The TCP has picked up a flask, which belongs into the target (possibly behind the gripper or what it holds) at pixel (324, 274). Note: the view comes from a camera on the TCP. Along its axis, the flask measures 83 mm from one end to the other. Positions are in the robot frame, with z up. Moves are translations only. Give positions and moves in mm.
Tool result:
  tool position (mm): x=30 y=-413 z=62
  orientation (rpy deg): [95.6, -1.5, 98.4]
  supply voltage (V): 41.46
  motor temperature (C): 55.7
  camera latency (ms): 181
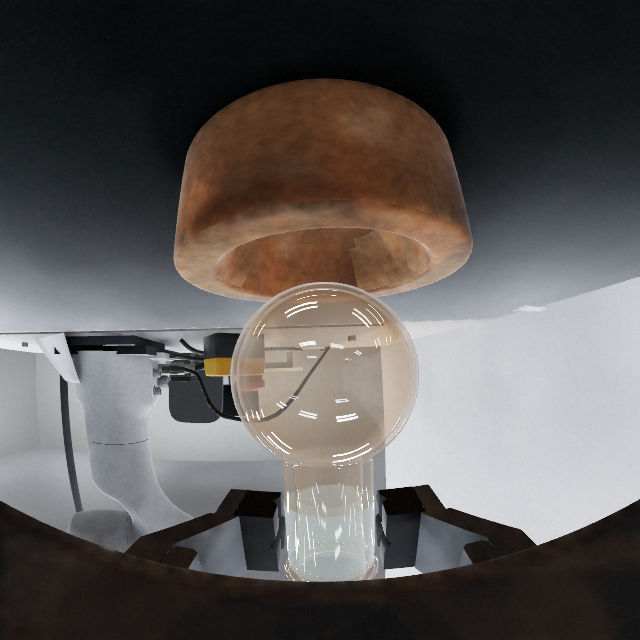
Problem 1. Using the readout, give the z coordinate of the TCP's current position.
62 mm

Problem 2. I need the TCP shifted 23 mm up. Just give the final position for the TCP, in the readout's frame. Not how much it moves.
x=30 y=-413 z=85
